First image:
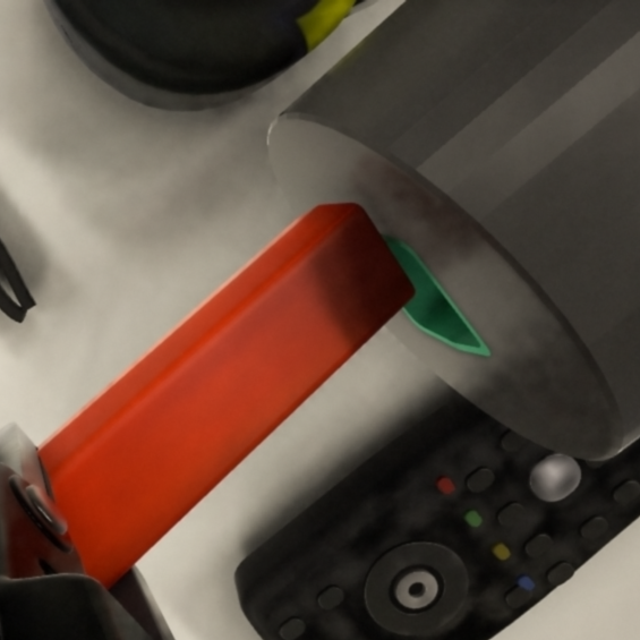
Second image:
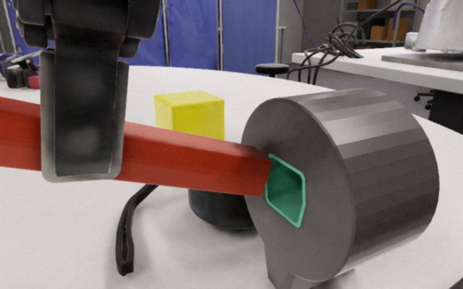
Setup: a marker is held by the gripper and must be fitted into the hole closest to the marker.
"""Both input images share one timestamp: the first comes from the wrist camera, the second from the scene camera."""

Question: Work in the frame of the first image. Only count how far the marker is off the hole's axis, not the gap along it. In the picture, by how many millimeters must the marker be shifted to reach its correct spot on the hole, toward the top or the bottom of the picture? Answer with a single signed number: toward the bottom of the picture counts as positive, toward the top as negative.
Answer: +11 mm
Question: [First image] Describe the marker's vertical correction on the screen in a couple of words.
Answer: Move it down
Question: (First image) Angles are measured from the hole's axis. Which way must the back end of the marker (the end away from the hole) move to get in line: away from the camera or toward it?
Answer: Away from the camera
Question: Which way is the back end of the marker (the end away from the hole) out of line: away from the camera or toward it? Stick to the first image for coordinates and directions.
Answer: Toward it
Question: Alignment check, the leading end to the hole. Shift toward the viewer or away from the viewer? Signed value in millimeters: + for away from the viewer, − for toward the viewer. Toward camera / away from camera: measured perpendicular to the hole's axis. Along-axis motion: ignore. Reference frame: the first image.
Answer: +8
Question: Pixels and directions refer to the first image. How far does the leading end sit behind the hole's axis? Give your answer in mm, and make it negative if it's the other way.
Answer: -8
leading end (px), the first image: [353, 254]
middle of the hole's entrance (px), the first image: [412, 290]
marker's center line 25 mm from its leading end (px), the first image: [244, 354]
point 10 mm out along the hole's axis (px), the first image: [365, 329]
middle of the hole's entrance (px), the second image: [283, 189]
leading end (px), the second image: [256, 170]
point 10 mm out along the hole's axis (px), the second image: [262, 195]
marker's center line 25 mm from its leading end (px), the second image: [203, 162]
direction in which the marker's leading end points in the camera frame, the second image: [0.86, 0.17, 0.47]
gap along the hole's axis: 5 mm
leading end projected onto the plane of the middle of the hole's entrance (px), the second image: [266, 168]
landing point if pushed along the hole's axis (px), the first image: [378, 233]
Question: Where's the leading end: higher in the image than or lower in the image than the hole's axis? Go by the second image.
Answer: higher
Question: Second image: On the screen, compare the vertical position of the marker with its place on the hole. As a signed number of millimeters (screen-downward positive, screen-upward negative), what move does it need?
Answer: +10 mm
